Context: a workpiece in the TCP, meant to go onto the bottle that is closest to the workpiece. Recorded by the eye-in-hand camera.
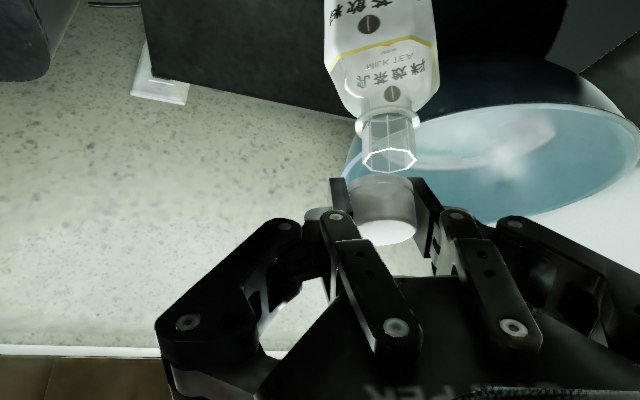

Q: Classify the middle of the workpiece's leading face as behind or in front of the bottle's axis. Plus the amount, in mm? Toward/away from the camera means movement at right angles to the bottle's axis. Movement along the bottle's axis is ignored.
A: 7.4 mm in front

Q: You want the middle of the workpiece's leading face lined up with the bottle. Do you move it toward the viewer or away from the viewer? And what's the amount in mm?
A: 7.4 mm away

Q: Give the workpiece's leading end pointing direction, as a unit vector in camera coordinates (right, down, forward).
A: [-0.01, -0.90, 0.45]

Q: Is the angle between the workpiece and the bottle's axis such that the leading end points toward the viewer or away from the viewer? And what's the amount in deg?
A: 3° away

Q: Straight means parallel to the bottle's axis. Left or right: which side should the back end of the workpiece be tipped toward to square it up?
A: Left

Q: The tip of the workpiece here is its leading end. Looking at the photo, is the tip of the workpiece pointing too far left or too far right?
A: It's pointing too far left.

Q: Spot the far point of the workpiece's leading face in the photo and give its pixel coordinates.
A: [378, 204]

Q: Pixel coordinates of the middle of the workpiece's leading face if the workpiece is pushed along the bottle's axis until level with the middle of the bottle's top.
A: [376, 155]

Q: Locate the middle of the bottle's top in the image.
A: [389, 161]

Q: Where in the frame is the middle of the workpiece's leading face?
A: [377, 189]

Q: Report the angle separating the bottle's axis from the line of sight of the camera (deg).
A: 61

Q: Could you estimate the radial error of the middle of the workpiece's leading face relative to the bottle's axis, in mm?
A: 9.6
